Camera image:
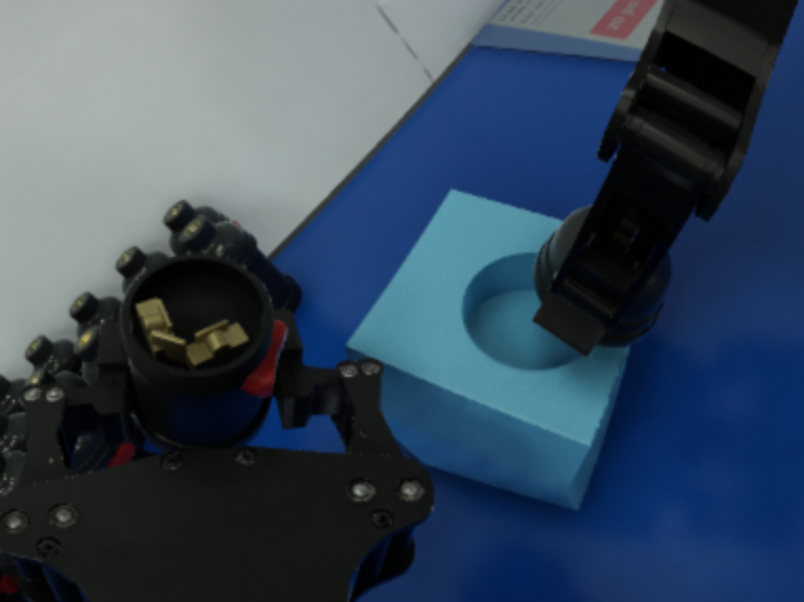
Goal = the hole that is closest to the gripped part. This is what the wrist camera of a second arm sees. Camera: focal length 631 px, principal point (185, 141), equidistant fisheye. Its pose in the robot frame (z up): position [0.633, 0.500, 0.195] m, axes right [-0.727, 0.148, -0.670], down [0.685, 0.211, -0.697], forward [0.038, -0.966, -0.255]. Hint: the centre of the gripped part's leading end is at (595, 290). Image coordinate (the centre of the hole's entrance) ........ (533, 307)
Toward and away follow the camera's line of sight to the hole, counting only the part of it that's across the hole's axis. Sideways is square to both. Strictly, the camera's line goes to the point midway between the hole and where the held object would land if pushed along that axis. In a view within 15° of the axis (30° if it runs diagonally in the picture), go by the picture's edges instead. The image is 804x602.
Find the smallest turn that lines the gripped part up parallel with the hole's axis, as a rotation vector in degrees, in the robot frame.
[8, 13, -2]
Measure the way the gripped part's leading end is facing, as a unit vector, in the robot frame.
[0.55, -0.42, -0.72]
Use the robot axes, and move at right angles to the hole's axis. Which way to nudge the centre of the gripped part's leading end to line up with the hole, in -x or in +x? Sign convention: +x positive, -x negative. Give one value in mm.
14
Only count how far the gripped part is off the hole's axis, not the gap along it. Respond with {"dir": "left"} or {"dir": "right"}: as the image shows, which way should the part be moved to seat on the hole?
{"dir": "left"}
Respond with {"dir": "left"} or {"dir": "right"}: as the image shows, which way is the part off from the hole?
{"dir": "right"}
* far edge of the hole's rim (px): (547, 254)
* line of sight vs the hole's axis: 38 degrees
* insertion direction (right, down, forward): [0.28, 0.79, 0.55]
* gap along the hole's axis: 5 mm
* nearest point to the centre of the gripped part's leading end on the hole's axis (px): (535, 296)
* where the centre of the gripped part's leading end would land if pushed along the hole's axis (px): (592, 301)
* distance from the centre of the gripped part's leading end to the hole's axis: 19 mm
